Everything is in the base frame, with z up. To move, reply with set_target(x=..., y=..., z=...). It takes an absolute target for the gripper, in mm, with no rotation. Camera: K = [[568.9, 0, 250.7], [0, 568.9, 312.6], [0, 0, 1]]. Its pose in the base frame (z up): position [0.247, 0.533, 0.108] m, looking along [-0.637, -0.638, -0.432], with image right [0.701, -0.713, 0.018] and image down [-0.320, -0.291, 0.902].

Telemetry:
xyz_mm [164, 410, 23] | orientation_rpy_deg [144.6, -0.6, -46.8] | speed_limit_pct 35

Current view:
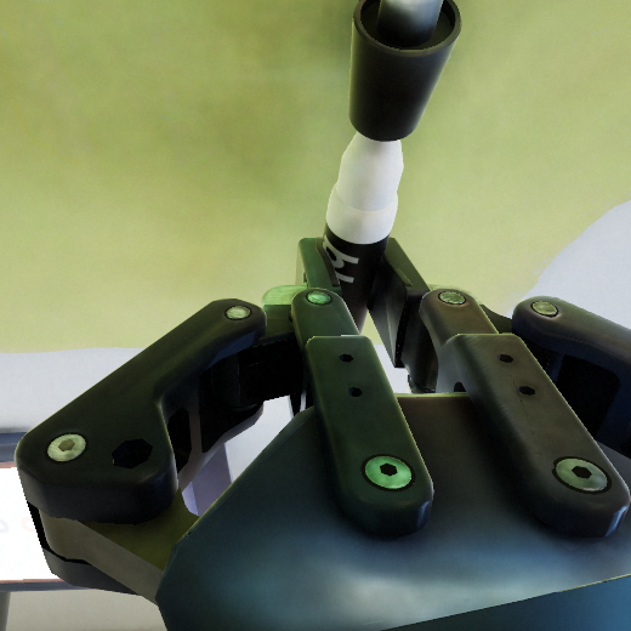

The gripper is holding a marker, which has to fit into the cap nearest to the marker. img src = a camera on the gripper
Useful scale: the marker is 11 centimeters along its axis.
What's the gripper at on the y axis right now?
410 mm

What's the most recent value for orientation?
[144.6, -0.6, -46.8]
